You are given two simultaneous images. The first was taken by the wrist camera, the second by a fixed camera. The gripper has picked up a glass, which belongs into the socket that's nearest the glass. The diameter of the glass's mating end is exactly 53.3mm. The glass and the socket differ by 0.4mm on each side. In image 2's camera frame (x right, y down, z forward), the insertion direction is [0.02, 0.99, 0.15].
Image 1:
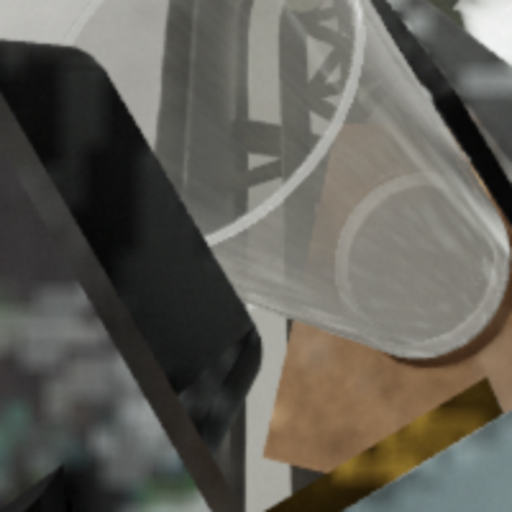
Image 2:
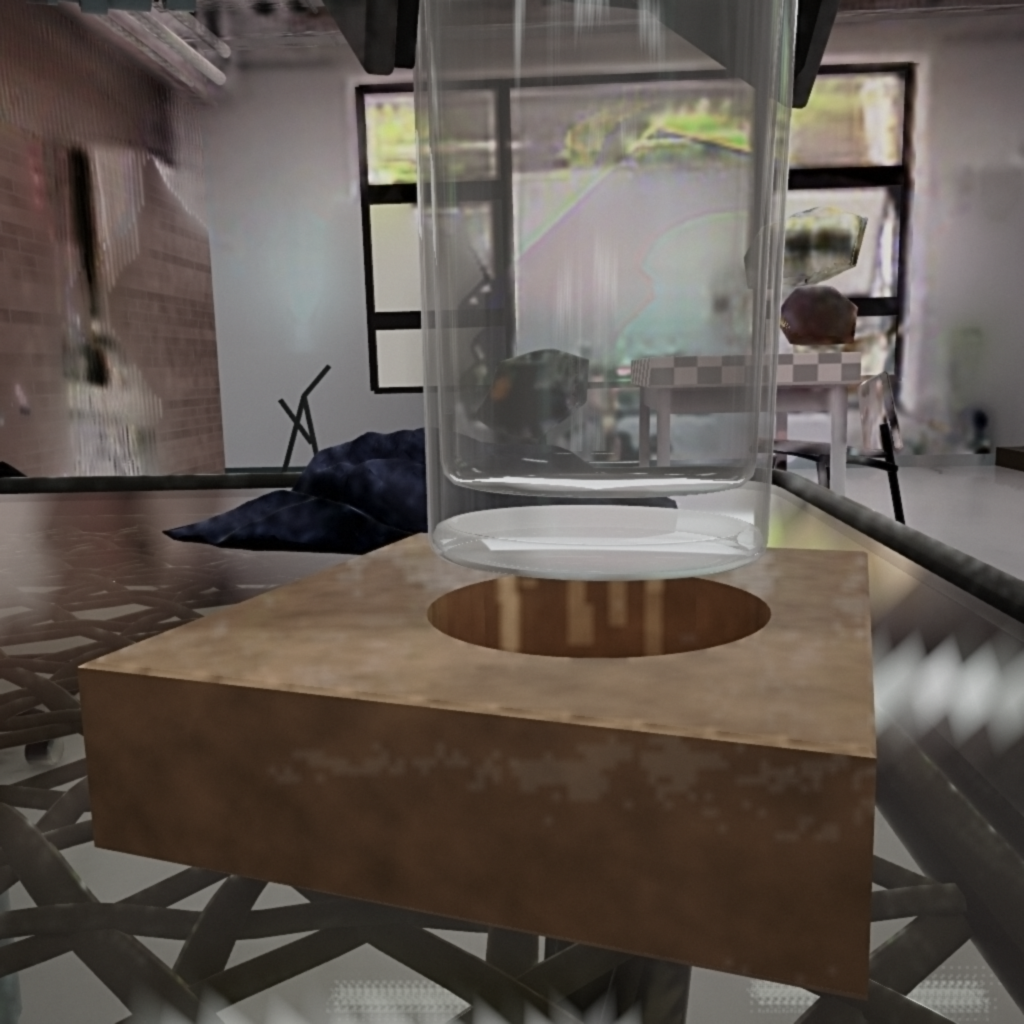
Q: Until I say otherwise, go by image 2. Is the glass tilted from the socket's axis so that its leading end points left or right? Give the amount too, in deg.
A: left, 1.2°
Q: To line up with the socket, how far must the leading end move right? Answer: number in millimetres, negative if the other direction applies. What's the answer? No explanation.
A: 0
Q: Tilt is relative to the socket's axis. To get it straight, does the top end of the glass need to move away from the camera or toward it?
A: Toward
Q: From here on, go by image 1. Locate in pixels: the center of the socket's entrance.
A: (429, 270)
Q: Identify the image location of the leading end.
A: (421, 261)
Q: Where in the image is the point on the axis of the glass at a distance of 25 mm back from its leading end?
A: (393, 237)
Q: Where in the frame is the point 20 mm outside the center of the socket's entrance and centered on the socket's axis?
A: (409, 250)
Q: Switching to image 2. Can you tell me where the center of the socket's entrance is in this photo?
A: (596, 606)
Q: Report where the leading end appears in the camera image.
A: (595, 552)
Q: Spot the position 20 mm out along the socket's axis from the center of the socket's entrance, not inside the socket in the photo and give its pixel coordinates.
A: (594, 482)
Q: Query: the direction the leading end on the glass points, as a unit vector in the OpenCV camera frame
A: [0.00, 0.99, 0.12]
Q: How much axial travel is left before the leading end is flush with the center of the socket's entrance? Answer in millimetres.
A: 9 mm
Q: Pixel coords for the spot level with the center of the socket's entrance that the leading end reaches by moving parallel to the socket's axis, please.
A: (595, 606)
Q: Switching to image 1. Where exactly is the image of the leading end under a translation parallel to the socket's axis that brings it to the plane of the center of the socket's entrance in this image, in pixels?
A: (429, 269)
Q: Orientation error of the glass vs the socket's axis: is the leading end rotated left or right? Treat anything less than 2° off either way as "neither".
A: neither
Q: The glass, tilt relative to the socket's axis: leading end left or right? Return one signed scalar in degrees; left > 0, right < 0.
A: -1.1
